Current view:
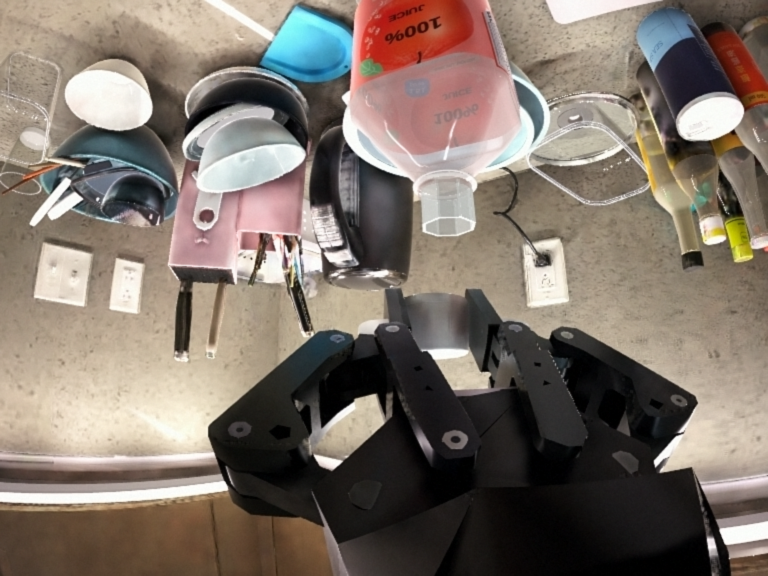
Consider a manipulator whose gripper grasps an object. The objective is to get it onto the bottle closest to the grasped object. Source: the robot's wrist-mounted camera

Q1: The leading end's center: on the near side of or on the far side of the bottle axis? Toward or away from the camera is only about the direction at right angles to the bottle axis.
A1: Near side
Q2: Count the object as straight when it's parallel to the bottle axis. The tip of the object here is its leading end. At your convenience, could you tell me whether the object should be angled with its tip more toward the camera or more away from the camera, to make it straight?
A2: Toward
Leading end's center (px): [431, 302]
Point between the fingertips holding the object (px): [431, 308]
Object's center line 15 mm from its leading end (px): [432, 335]
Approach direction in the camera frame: [-0.01, -0.98, 0.22]
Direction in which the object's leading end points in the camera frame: [0.00, -0.95, 0.31]
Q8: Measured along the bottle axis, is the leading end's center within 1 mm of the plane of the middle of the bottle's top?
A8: No
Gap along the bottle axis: 0.0370 m
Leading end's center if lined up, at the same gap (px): [452, 303]
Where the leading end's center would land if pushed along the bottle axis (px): [428, 225]
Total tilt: 5°
